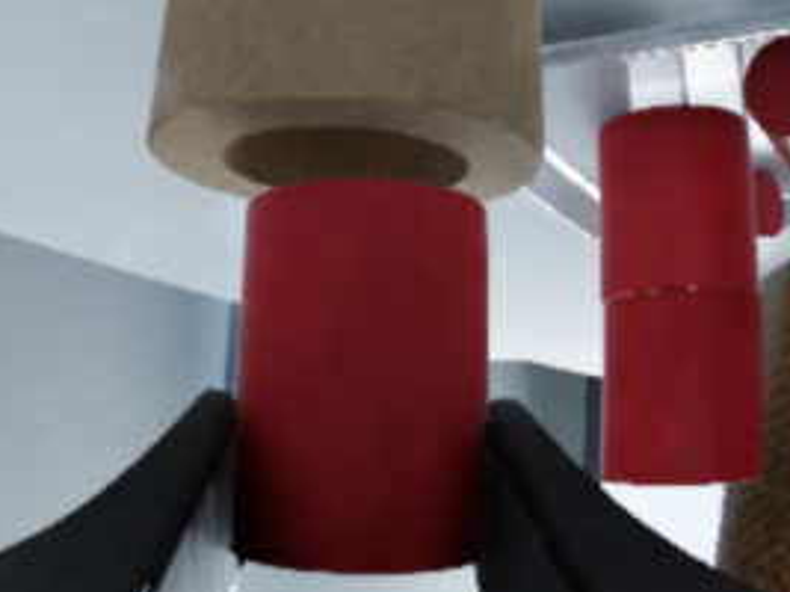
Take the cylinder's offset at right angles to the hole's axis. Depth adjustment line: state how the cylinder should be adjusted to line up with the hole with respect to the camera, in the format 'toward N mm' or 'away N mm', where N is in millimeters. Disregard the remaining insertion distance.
away 13.0 mm
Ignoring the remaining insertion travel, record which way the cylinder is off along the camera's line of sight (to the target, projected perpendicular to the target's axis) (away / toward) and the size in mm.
Toward, 13.0 mm
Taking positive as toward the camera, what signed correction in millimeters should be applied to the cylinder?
-13.0 mm
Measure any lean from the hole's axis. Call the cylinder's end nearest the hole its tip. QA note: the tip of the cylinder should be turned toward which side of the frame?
Right
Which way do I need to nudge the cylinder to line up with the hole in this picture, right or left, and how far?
Left, 3.7 mm
